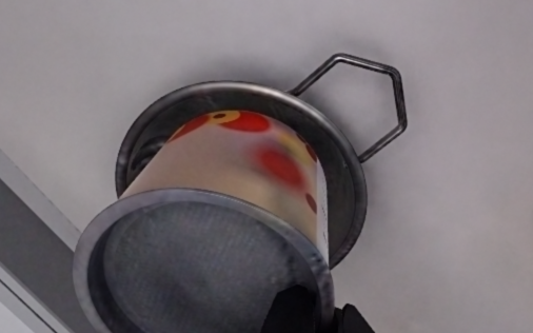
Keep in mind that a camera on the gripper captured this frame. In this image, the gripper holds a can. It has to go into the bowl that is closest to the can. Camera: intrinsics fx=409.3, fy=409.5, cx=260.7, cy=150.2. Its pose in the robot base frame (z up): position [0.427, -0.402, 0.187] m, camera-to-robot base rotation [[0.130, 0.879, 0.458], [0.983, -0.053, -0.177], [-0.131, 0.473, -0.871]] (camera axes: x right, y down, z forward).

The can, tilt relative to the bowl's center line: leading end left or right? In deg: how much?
1° right

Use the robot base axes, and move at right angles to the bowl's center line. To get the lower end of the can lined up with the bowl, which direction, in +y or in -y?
-y

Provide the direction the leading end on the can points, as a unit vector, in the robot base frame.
[0.05, -0.01, -1.00]

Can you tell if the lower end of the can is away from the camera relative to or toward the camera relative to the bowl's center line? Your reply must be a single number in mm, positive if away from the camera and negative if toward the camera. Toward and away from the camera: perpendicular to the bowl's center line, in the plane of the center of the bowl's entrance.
-9.1

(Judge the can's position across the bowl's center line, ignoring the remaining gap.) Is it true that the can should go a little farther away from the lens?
Yes

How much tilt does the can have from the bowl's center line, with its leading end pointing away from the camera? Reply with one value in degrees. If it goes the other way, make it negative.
3

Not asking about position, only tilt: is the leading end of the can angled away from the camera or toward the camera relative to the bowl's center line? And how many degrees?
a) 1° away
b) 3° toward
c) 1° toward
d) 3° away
d

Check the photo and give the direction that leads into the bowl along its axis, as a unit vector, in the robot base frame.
[0.00, 0.00, -1.00]
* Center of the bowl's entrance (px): [236, 203]
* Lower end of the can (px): [240, 190]
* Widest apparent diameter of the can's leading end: 172 px
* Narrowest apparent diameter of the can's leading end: 145 px
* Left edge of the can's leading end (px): [158, 163]
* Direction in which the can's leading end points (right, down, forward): [0.13, -0.43, 0.89]
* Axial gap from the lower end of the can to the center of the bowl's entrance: 3.6 mm
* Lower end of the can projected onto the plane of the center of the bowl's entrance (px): [241, 184]
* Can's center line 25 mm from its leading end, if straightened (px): [226, 233]
